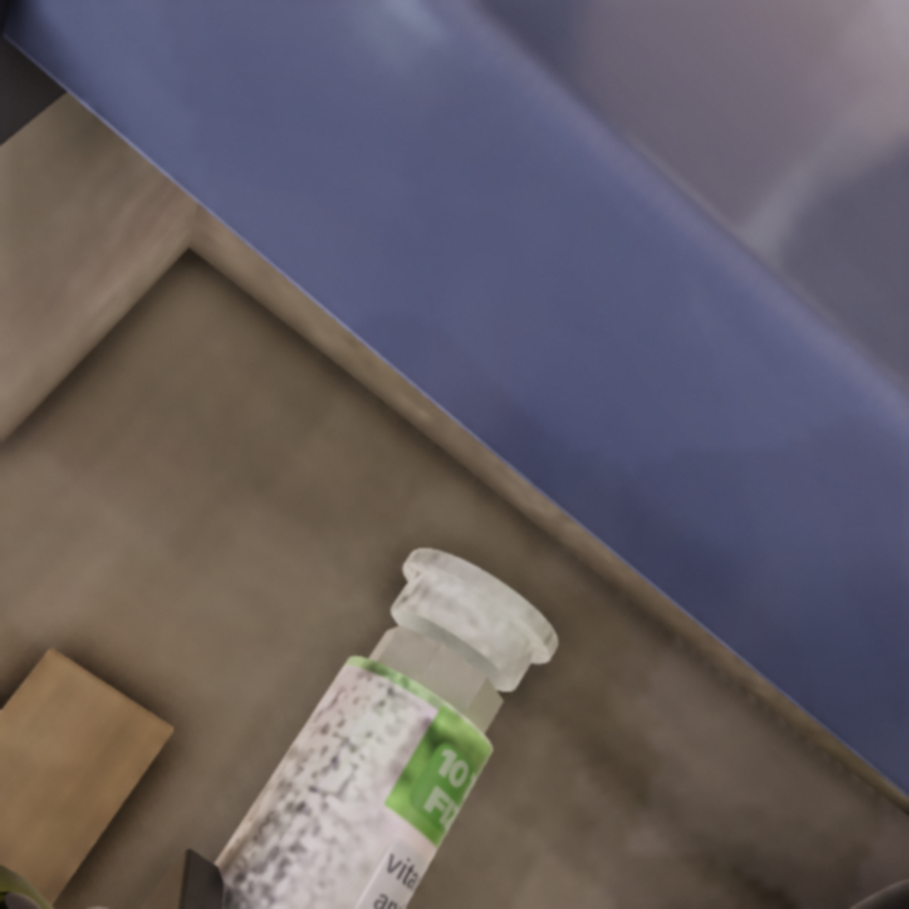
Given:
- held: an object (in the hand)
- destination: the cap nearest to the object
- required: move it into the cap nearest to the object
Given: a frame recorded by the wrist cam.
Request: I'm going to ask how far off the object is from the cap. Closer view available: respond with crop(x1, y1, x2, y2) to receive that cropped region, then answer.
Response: crop(170, 389, 690, 909)
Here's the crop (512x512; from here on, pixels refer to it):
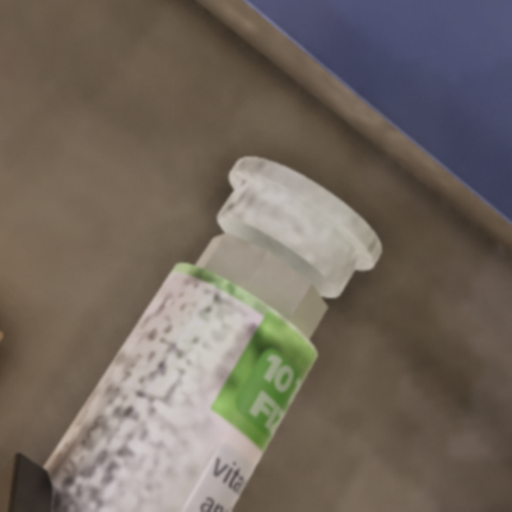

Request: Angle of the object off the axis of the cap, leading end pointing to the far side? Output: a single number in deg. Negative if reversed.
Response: +3

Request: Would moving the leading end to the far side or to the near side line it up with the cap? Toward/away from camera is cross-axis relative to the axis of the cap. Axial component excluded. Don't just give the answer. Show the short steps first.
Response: Leading end at (269, 271), cap at (276, 257)
Gap along the axis ≈ 6.1 mm
Pushed straight in, it lands at (288, 242)
Its miss has a component of 18.0 px to the near side
Scale that way ≈ 1.1 px/mm
Offset = 18.0 / 1.1 = 16.4 mm
=> far side

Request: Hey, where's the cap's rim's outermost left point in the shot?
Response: (218, 218)

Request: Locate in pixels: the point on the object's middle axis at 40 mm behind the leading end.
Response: (138, 482)

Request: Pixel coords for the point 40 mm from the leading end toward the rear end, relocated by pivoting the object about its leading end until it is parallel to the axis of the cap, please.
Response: (137, 480)

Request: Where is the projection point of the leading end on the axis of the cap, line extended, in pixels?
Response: (260, 283)
